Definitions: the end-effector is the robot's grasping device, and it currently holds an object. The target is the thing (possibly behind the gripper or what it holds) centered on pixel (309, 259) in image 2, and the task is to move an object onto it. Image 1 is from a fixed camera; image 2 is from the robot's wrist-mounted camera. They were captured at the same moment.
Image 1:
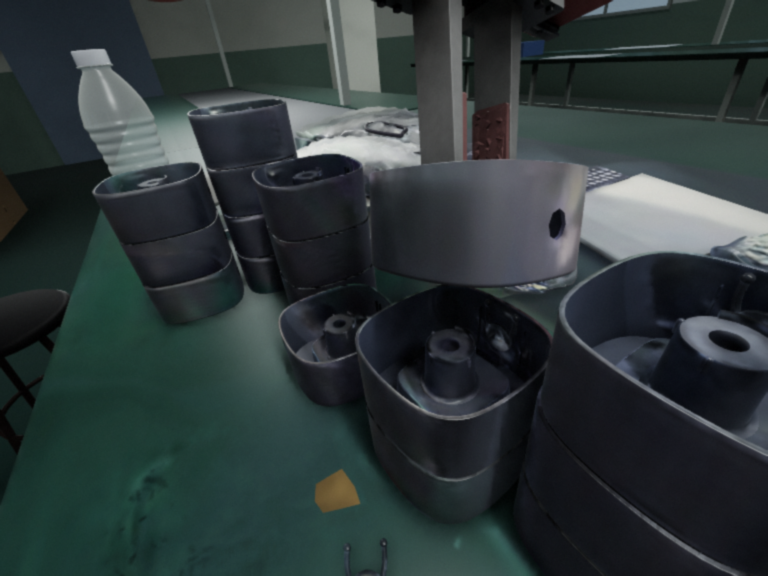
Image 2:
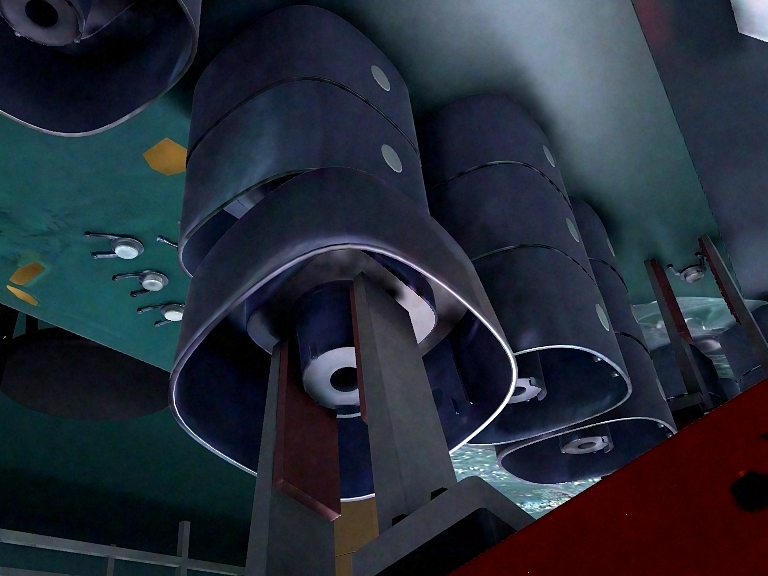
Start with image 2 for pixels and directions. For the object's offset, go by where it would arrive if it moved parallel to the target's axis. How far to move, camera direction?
17.2 mm away from the camera.
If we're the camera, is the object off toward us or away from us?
toward us
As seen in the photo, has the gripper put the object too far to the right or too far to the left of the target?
It has put it too far to the right.
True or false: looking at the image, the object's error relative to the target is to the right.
True
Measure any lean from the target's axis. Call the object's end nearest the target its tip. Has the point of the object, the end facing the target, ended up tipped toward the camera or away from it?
Away from it
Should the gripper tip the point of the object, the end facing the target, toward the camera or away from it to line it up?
Toward the camera
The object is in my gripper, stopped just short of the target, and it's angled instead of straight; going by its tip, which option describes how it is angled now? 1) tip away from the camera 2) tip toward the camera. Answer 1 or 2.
1
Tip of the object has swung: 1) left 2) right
1
